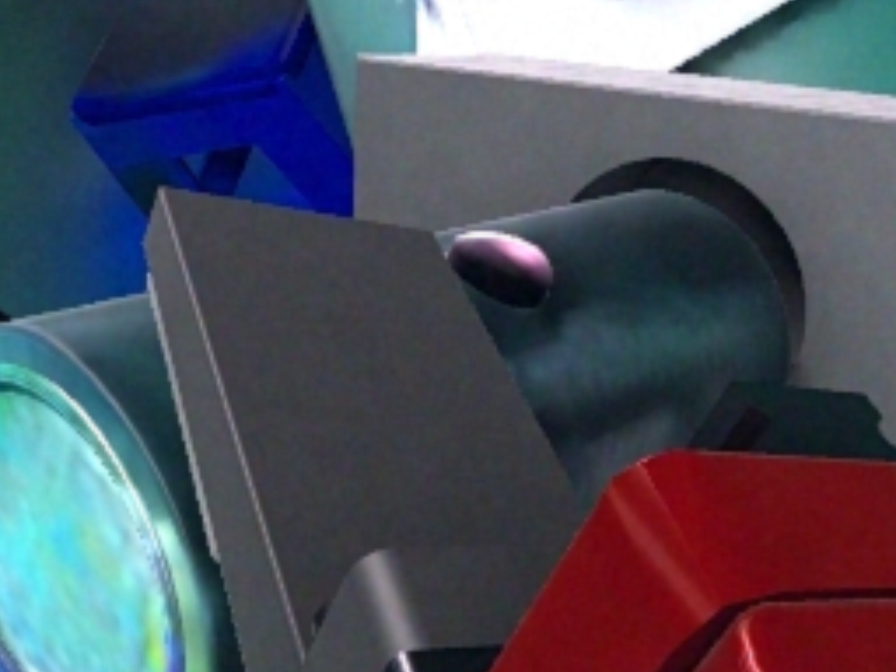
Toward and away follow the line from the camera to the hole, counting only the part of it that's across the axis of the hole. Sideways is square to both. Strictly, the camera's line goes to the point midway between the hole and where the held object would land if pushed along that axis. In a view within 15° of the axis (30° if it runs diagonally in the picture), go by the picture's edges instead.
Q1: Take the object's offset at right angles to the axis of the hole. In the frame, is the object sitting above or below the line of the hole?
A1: Below
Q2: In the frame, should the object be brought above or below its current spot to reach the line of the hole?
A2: Above
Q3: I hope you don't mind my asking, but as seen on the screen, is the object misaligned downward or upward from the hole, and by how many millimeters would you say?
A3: Downward, 4.2 mm
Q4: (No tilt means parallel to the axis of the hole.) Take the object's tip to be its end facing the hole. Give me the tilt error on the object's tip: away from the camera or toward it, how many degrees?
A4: Toward the camera, 7.9°
